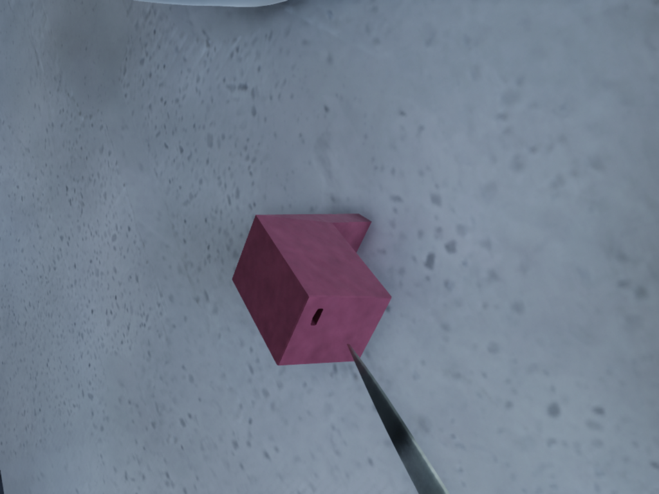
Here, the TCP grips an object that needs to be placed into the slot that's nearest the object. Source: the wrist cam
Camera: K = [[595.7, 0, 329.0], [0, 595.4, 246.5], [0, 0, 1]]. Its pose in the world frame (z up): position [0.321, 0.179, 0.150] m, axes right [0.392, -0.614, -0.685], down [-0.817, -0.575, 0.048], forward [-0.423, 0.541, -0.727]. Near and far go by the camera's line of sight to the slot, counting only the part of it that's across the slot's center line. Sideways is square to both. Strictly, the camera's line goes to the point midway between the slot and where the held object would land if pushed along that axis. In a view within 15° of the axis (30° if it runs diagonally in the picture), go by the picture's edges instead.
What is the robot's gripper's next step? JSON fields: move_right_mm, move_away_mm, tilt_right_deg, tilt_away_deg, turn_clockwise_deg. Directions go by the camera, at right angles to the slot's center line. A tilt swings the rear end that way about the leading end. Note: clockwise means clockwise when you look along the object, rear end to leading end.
{"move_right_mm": -2.9, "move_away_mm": -6.6, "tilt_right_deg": 4, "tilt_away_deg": 3, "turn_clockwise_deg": 0}

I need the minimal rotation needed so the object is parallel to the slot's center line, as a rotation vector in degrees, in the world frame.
[4, 0, 1]

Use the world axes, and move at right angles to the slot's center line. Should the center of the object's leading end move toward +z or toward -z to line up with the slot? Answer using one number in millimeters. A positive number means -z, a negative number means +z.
-6.6

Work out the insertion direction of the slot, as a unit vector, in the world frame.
[0.00, 0.97, -0.24]

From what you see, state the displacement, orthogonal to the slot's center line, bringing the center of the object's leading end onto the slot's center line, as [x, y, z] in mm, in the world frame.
[2.2, 1.6, 6.6]

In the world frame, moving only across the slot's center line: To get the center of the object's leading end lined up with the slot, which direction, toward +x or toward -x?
+x

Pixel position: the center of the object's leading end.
(348, 343)

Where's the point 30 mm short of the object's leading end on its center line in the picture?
(404, 445)

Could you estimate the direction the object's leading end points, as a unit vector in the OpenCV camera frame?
[-0.36, -0.58, 0.73]

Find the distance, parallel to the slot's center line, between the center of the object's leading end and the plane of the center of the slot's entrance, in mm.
7.1 mm

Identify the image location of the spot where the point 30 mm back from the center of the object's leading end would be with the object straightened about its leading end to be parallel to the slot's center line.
(414, 442)

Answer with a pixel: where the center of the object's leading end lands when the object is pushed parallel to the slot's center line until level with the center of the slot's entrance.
(335, 324)
